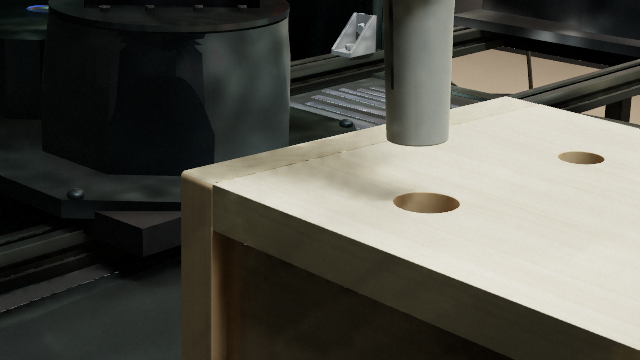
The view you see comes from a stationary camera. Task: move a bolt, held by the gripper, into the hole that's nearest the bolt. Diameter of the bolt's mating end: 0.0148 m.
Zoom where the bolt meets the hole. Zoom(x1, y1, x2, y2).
zoom(240, 0, 550, 310)
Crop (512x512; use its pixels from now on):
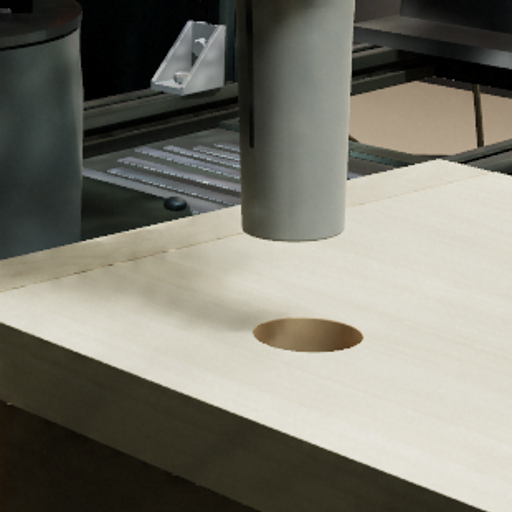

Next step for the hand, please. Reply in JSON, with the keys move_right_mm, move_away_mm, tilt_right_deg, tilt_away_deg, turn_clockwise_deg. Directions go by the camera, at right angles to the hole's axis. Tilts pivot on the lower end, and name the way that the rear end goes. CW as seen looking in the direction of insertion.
{"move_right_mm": 2.7, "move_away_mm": 0.1, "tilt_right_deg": 2, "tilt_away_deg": -1, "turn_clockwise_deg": 0}
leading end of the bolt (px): [293, 230]
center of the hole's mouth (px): [307, 334]
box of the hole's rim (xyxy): [253, 317, 362, 352]
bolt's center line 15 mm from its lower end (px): [293, 124]
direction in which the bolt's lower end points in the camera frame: [0.01, 0.96, 0.28]

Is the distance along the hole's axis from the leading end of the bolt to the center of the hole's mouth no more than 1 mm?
no
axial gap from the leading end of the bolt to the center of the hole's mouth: 15.4 mm
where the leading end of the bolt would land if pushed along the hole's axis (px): [288, 333]
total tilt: 2 degrees
